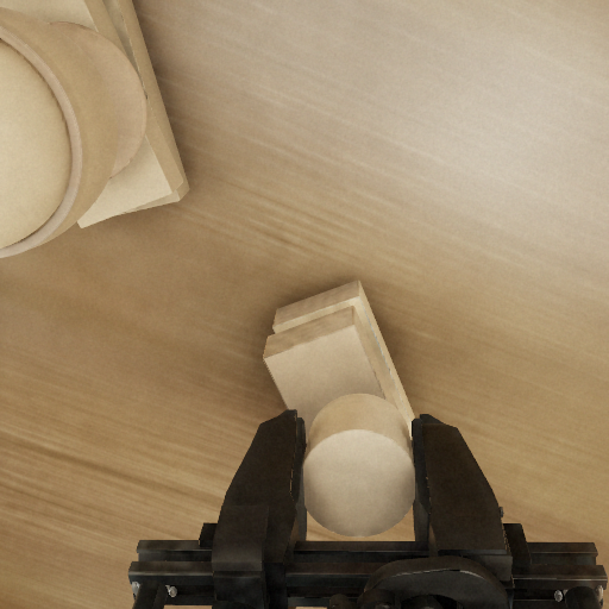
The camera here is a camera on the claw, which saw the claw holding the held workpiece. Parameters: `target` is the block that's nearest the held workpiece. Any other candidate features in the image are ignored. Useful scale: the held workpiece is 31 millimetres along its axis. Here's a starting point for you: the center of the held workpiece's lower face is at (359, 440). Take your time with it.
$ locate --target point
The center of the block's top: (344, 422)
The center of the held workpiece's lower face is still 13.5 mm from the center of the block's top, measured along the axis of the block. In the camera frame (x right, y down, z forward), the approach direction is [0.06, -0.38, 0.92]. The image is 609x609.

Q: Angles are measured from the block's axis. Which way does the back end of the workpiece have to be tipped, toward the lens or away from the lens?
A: Away from the lens
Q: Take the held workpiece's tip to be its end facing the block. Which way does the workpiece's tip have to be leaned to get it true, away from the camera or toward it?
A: Toward
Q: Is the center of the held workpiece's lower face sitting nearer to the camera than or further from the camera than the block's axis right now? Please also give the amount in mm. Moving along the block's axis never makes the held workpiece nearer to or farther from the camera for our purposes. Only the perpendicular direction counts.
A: nearer, 2.7 mm
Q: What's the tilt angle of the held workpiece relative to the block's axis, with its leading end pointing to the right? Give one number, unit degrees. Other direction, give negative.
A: 1
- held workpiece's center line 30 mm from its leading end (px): (358, 482)
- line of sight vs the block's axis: 32°
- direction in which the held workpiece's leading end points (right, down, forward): [0.08, -0.16, 0.98]
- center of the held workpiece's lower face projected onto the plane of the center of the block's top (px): (358, 415)
